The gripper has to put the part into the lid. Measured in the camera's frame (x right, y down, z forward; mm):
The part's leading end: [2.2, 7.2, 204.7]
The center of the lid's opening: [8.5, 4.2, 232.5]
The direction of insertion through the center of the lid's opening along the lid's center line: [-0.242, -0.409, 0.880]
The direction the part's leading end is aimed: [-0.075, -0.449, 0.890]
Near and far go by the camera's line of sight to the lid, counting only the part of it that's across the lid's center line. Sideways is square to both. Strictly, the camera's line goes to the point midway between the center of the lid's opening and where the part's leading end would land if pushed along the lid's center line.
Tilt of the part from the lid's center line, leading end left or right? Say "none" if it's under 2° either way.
right
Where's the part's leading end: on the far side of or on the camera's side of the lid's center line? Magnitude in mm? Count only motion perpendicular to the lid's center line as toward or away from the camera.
camera's side, 13.9 mm
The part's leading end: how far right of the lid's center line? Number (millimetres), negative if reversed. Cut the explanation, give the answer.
-6.8
